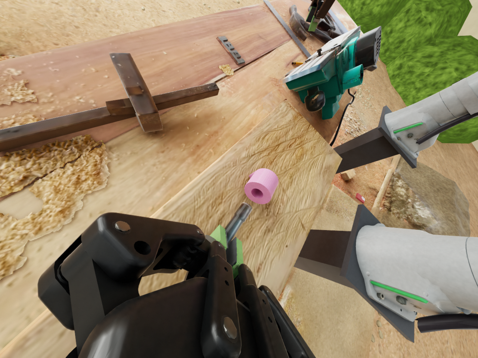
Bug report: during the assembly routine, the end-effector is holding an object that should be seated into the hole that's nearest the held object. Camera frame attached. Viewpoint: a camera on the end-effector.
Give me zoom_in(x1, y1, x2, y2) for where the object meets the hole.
zoom_in(190, 170, 290, 270)
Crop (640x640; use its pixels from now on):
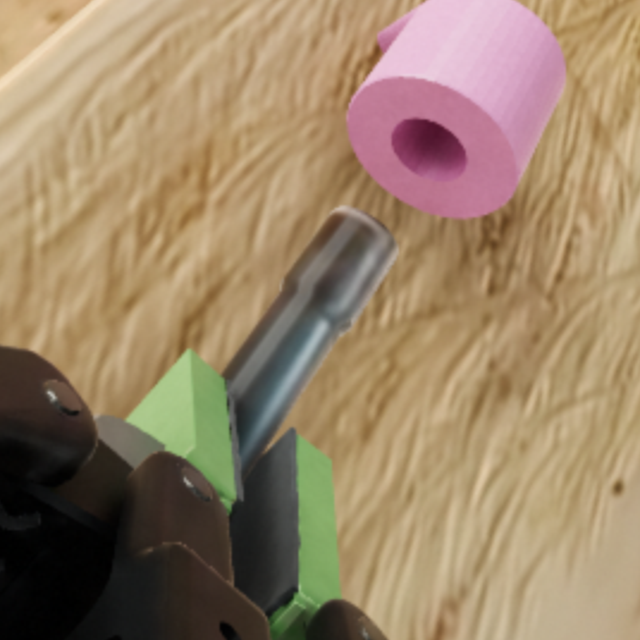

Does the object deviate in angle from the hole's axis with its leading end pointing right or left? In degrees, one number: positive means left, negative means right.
-2

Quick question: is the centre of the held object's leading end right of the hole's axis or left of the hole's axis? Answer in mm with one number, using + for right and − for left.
-2.0

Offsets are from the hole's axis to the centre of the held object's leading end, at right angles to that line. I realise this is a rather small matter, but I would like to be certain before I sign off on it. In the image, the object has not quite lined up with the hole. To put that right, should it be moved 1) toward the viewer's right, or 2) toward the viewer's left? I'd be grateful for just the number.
1

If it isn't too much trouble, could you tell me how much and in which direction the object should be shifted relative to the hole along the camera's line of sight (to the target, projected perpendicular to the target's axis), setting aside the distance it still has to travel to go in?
8.4 mm toward the camera

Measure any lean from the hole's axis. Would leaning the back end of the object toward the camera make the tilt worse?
No

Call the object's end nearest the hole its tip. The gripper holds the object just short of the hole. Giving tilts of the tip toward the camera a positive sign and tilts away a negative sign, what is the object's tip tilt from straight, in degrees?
+10°
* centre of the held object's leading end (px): [365, 231]
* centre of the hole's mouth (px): [428, 150]
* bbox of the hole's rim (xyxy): [391, 118, 467, 181]
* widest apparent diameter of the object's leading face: 81 px
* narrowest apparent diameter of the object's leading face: 35 px
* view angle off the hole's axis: 48 degrees
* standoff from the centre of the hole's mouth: 17.7 mm
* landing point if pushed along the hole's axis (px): [404, 169]
